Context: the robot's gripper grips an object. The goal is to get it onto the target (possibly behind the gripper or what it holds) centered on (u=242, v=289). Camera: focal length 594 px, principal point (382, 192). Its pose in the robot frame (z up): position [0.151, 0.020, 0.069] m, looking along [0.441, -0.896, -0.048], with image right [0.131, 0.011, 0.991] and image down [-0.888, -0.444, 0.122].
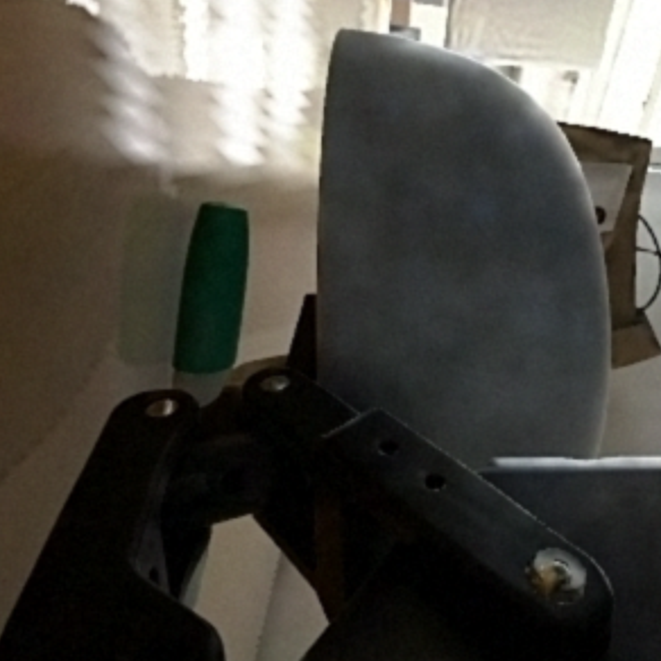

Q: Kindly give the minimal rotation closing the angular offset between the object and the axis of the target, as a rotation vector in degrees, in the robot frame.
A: [1, -8, 0]
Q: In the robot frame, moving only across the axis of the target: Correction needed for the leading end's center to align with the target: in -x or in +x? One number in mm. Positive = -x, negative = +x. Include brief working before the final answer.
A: Move down in the image ≈ -0.3 mm, along [-0.96, -0.26, 0.00]
Move away from the camera ≈ -2.0 mm, along [0.26, -0.96, 0.00]
x: -0.3 × -0.96 + -2.0 × 0.26 = -0.2 mm
=> 0.2
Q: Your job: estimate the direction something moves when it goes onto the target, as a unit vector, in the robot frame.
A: [0.00, 0.00, -1.00]
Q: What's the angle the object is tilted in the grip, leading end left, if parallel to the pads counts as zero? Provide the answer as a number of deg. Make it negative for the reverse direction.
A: 89
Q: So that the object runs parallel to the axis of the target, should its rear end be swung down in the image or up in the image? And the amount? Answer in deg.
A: Down, 8°
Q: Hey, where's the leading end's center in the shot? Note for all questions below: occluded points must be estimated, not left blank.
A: (346, 304)
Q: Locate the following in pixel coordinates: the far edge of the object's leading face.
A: (360, 306)
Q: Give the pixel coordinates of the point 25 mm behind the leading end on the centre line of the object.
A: (423, 303)
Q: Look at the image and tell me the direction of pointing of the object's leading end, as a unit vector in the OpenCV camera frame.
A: [-1.00, 0.01, 0.01]
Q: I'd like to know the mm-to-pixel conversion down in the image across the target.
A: 3.1
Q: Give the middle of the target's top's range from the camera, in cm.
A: 20.3 cm
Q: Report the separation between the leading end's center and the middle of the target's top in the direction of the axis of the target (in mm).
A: 34.6 mm
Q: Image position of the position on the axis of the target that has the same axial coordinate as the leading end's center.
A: (346, 303)
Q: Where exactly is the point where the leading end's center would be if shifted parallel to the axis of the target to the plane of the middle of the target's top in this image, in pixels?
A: (243, 290)
